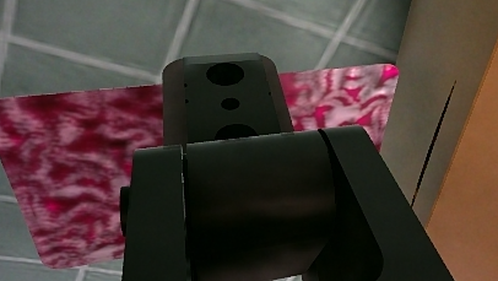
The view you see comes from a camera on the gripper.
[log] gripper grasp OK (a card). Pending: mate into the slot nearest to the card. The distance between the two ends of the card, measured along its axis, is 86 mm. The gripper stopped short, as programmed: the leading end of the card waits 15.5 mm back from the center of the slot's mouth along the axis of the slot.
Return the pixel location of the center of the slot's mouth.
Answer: (427, 157)
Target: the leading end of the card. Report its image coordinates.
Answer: (381, 145)
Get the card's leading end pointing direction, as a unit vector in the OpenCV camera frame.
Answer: [0.95, -0.08, 0.30]
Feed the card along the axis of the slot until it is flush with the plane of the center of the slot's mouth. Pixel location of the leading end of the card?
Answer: (435, 146)
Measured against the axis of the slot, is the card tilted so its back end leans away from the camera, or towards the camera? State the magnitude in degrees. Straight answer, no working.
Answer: towards, 6 degrees
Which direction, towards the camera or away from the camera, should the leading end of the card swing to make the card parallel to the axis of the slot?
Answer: towards
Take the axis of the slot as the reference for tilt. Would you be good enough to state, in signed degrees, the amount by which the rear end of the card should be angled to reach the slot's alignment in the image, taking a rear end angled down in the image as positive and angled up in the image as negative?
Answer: -8°
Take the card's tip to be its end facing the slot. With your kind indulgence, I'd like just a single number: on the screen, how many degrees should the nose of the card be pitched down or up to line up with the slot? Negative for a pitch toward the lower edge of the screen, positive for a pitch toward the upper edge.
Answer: -8°
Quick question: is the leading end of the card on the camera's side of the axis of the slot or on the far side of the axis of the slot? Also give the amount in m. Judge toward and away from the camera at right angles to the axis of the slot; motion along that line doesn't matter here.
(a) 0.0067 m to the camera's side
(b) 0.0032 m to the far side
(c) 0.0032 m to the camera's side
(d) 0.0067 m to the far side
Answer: a
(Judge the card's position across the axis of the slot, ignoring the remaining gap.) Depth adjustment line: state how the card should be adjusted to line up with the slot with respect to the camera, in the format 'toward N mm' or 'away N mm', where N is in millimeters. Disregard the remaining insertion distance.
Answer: away 6.7 mm
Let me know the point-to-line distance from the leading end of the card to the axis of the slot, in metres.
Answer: 0.0074 m
